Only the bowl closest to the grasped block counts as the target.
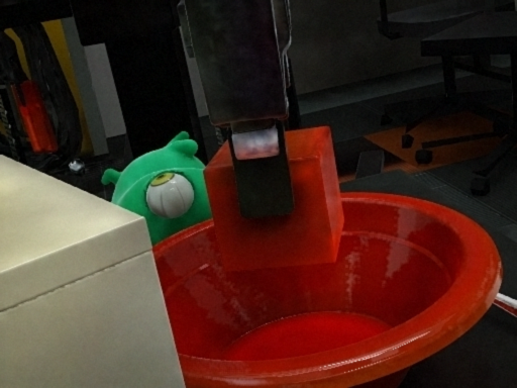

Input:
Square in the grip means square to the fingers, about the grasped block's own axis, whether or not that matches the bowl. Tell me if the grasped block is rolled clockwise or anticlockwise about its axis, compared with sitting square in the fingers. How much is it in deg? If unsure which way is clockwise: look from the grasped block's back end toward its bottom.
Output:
8° clockwise
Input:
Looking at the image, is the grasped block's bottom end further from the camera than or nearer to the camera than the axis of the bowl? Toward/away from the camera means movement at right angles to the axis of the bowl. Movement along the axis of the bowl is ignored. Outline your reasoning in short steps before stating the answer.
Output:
Bottom at (287, 246), bowl at (290, 265)
Gap along the axis ≈ 8.4 mm
Pushed straight in, it lands at (290, 263)
Its miss has a component of 2.0 px further from the camera
Scale that way ≈ 0.96 px/mm
Offset = 2.0 / 0.96 = 2.1 mm
So: further
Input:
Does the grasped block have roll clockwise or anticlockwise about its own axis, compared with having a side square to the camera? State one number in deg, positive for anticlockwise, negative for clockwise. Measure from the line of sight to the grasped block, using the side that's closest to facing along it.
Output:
-13
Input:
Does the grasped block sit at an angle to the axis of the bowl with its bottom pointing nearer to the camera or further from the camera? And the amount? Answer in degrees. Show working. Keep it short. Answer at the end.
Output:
Bottom at (287, 246)
10 mm back along its center line: (283, 225)
If it were straight, that would be at (283, 225)
The difference has a component of 0.1 px further from the camera
At about 0.86 px/mm, that's 0.1 / 0.86 = 0.1 mm
Its back end leans asin(0.1 / 10) = 1° that way, so its bottom points nearer to the camera
So: 1° nearer
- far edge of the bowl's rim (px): (280, 207)
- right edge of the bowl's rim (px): (456, 236)
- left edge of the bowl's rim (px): (125, 294)
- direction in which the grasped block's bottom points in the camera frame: [0.18, 0.93, 0.31]
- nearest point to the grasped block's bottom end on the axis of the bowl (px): (287, 248)
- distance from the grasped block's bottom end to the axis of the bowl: 2.1 mm
